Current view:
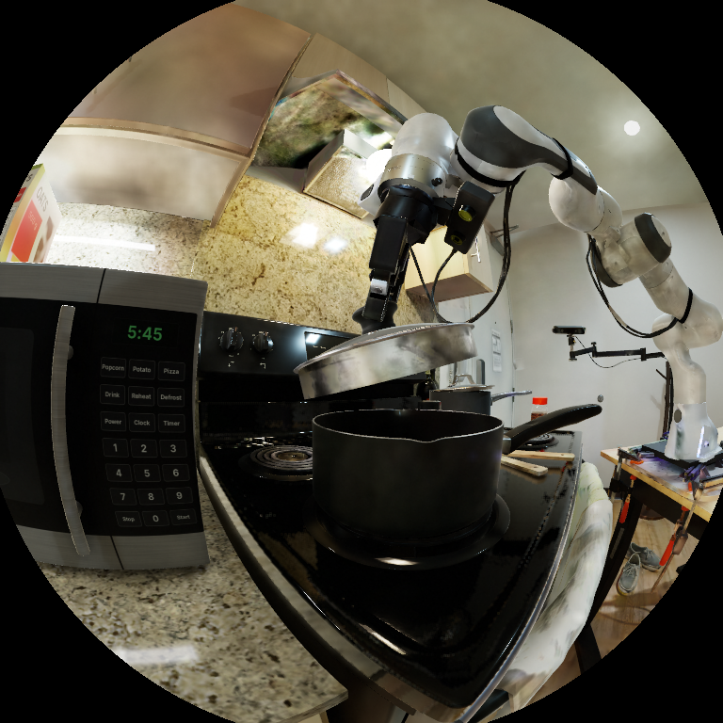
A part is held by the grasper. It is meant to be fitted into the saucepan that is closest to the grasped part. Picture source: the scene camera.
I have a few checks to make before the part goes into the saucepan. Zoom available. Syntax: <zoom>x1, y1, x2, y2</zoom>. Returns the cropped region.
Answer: <zoom>230, 160, 630, 560</zoom>
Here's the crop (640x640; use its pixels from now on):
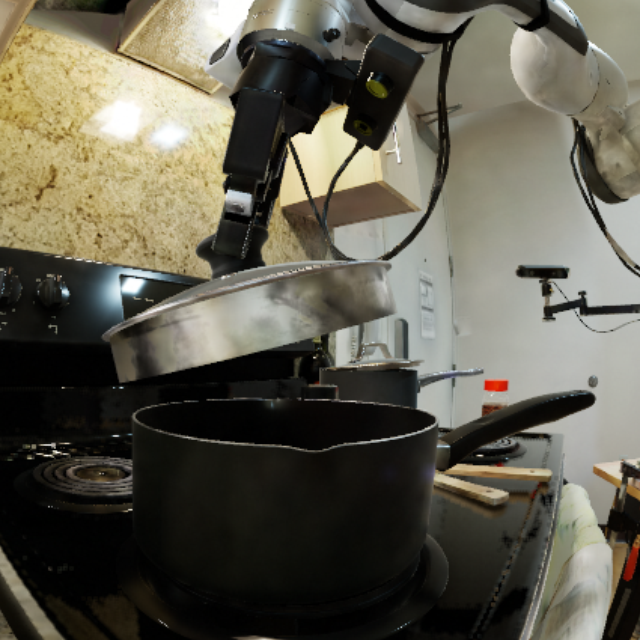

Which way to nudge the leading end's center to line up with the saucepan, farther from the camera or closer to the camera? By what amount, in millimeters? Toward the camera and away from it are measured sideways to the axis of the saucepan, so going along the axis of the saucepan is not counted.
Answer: Unclear from this view: somewhere between 32.0 mm closer and 3.0 mm closer. A closer look or another angle would help.

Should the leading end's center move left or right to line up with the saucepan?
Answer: right

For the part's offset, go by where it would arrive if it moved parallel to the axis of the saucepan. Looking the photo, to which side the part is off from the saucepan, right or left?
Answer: Left

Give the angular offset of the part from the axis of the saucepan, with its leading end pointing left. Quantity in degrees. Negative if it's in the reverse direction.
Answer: -14

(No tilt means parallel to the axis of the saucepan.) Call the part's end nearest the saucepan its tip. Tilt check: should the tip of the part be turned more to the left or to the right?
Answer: left

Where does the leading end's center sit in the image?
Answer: (259,349)

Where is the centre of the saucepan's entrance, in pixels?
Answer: (286,415)

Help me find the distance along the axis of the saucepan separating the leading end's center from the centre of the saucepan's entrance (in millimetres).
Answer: 45.7

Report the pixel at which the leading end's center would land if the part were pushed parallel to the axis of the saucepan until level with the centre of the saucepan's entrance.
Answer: (257,414)

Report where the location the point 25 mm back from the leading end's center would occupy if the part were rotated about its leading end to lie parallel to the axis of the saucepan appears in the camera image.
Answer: (259,313)

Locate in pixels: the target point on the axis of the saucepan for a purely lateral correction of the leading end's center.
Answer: (288,349)
